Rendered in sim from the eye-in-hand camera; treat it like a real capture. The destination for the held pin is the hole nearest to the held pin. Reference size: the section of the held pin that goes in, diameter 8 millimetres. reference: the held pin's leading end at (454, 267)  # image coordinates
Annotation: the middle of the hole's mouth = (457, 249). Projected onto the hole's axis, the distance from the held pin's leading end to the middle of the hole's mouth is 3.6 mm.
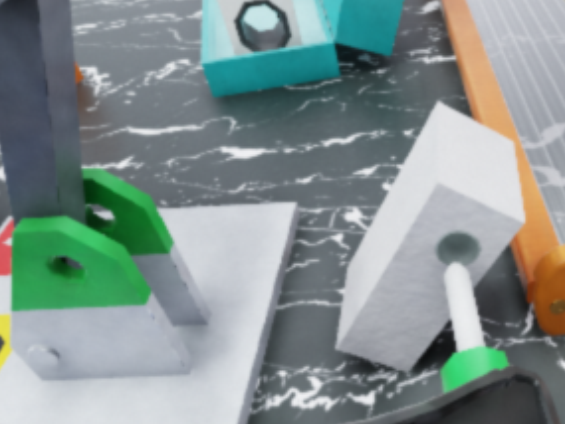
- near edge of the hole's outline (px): (457, 232)
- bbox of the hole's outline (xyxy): [437, 232, 478, 264]
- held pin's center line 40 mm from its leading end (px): (474, 361)
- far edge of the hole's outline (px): (458, 264)
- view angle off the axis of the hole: 39°
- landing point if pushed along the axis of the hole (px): (454, 260)
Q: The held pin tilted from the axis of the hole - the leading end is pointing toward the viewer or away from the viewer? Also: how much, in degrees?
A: 0°
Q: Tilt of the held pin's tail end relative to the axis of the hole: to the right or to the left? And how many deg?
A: right, 7°
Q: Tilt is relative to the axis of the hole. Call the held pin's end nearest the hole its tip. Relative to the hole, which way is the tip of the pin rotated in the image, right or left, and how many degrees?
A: Left, 7 degrees
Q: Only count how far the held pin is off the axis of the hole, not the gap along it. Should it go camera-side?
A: Yes.
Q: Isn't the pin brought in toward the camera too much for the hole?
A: No
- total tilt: 7°
